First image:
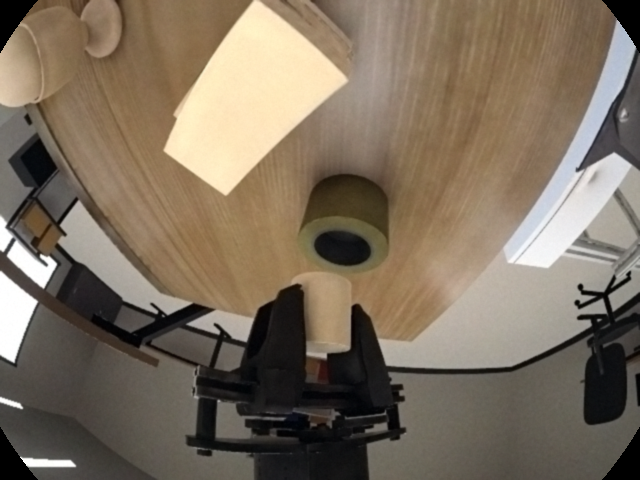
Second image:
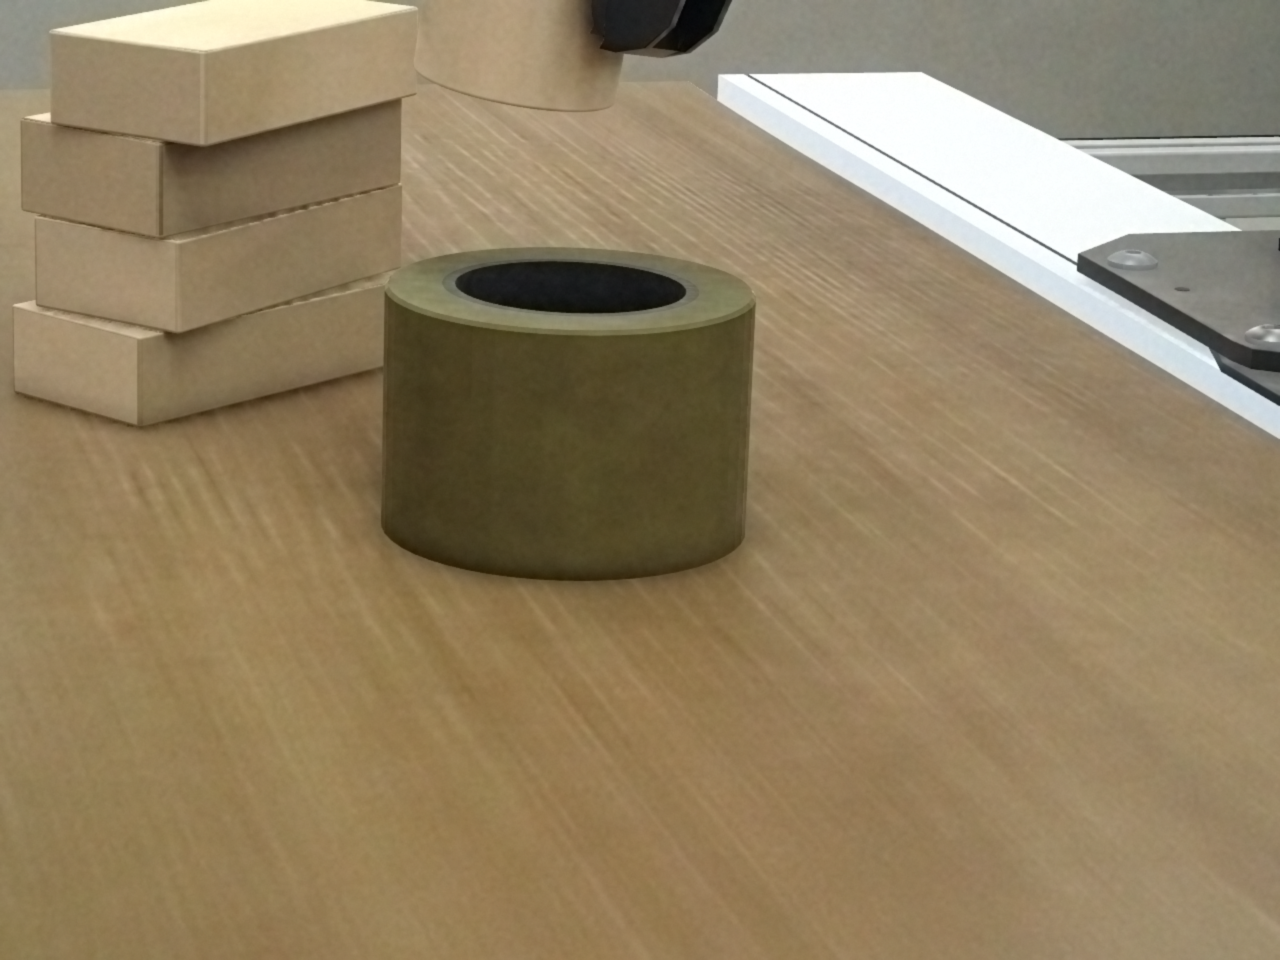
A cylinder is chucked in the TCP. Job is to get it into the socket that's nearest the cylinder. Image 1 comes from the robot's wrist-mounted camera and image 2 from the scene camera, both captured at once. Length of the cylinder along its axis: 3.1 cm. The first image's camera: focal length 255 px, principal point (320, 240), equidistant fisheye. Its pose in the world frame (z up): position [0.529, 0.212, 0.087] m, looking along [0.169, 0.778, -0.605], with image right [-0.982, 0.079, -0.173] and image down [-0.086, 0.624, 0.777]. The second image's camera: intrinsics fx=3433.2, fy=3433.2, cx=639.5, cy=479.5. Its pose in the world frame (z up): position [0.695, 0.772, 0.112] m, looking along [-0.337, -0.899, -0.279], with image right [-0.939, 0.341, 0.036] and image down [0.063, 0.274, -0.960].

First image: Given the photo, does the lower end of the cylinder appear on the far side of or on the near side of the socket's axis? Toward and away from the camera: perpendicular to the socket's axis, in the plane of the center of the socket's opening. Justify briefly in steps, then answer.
The first image: leading end at (321, 284), socket at (342, 249)
The second image: leading end at (514, 84), socket at (570, 286)
Let g be the gap along the axis, d the offset away from the first image's camera, and s the offset to the right in the first image
s ≈ -7.5 mm
In the first image it looks 18.0 mm out along the axis: 0.81 g + 0.59 d + 0.02 s = 18.0
In the second image it looks 28.0 mm out along the axis: 0.97 g - 0.22 d + 0.05 s = 28.0
Solving: g = 27.6 mm, d = -7.2 mm
Answer: near side
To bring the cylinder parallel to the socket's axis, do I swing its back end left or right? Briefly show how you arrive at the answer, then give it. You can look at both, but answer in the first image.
Leading end at (321, 284)
30 mm back along its center line: (318, 346)
If it were straight, that would be at (309, 344)
The difference has a component of 8.8 px right
At about 2.32 px/mm, that's 8.8 / 2.32 = 3.8 mm
Its back end leans asin(3.8 / 30) = 7° that way, so its leading end points left
Answer: left
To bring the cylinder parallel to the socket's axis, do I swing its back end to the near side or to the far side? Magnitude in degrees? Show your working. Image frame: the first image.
If it were straight, the cylinder would be seen about 62° from end-on
It's seen about 66° from end-on
Its back end leans 66 - 62 = 4° to the far side, so its leading end points to the near side
Answer: near side, 4°
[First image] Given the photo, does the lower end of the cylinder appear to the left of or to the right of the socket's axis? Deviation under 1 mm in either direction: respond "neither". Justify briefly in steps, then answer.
Leading end at (321, 284), socket at (342, 249)
Gap along the axis ≈ 27.5 mm
Pushed straight in, it lands at (330, 239)
Its miss has a component of 13.6 px left
Scale that way ≈ 1.82 px/mm
Offset = 13.6 / 1.82 = 7.5 mm
Answer: left
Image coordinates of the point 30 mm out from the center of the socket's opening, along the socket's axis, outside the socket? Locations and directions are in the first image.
(334, 297)
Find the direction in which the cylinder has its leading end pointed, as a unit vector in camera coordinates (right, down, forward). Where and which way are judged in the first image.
[0.05, -0.83, 0.55]
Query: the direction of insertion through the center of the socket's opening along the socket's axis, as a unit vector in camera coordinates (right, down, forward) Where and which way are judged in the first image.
[0.17, -0.78, 0.61]
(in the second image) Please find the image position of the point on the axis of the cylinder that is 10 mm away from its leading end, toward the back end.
(526, 14)
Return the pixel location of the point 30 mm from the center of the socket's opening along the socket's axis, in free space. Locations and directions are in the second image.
(577, 74)
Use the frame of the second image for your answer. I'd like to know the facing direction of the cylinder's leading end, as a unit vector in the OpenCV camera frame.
[-0.17, 0.93, 0.31]
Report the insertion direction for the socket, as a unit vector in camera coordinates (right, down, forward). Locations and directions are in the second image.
[-0.04, 0.96, 0.28]
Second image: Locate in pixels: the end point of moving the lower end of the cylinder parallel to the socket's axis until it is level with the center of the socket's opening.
(509, 276)
